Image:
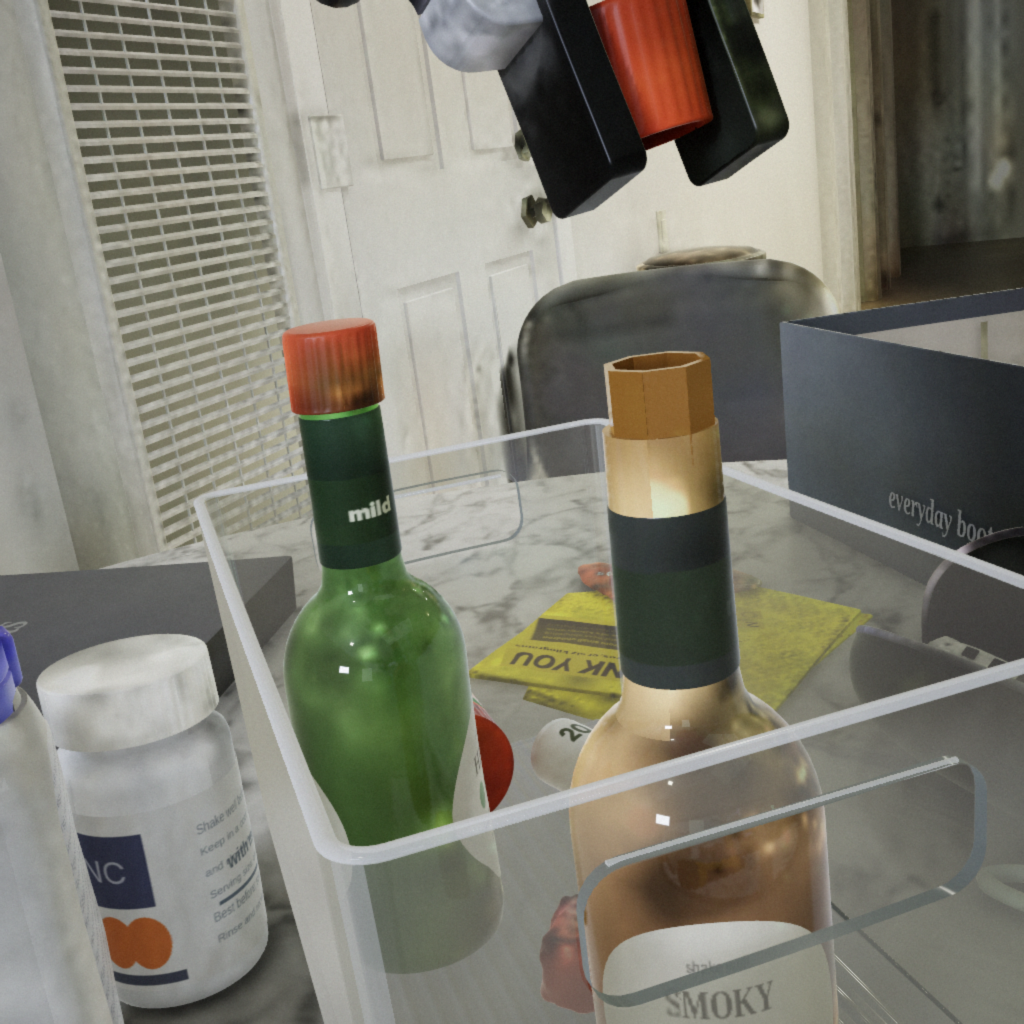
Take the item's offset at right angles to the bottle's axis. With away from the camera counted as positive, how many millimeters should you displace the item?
-2.2 mm
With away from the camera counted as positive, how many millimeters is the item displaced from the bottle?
2.2 mm
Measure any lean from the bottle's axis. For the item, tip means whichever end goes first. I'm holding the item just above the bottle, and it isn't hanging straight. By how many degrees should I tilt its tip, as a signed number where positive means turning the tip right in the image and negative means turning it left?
-12°
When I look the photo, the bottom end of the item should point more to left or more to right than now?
left
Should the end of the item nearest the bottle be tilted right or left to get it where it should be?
left
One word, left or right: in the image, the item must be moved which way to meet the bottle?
left
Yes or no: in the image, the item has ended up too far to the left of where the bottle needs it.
No
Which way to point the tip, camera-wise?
Away from the camera.
